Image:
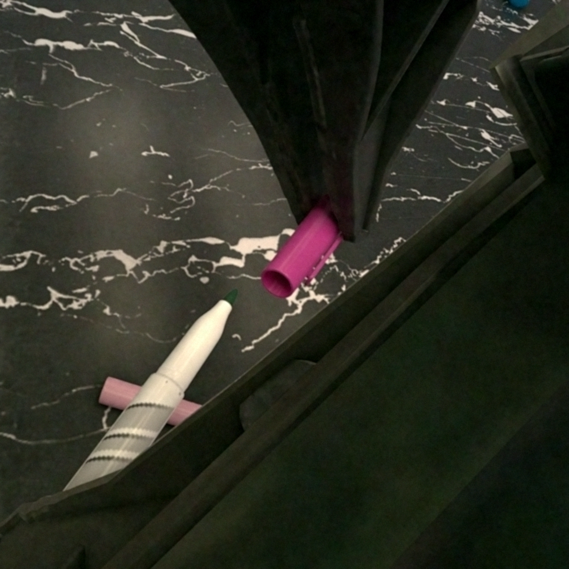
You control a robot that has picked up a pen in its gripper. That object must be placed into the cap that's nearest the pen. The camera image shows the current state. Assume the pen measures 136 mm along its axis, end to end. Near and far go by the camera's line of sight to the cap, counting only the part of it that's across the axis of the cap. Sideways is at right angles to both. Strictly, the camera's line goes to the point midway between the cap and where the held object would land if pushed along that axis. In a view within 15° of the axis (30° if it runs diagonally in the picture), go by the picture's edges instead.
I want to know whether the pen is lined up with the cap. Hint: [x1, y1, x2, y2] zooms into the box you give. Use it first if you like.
[150, 170, 320, 340]
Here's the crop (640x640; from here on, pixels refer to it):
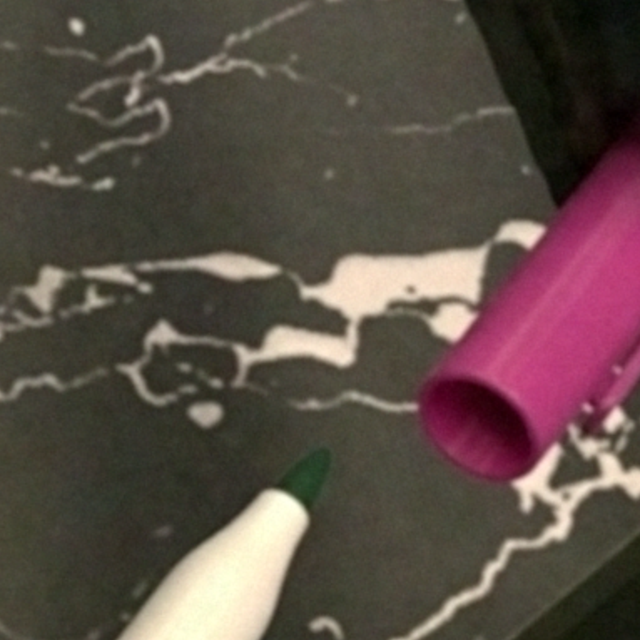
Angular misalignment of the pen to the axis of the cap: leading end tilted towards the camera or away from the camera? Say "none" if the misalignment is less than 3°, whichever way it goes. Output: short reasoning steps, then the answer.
Leading end at (328, 448)
10 mm back along its center line: (263, 538)
If it were straight, that would be at (257, 531)
The difference has a component of 2.7 px away from the camera
At about 7.37 px/mm, that's 2.7 / 7.37 = 0.4 mm
Its tail end leans asin(0.4 / 10) = 2° that way, so its leading end points towards the camera
Answer: none
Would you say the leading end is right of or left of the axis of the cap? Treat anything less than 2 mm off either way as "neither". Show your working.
Leading end at (328, 448), cap at (477, 428)
Gap along the axis ≈ 4.6 mm
Pushed straight in, it lands at (358, 412)
Its miss has a component of 102.3 px left
Scale that way ≈ 12.92 px/mm
Offset = 102.3 / 12.92 = 7.9 mm
Answer: left
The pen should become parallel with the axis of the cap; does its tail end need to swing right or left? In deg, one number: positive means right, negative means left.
-4
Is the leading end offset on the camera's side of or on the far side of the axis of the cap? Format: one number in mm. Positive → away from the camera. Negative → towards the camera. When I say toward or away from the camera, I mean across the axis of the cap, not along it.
7.8
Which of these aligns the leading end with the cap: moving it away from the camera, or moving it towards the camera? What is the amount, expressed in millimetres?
towards, 7.8 mm
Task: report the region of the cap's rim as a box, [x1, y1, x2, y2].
[424, 379, 531, 475]
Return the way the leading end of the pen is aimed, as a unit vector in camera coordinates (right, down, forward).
[0.43, -0.67, 0.60]
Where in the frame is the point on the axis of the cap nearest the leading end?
(448, 466)
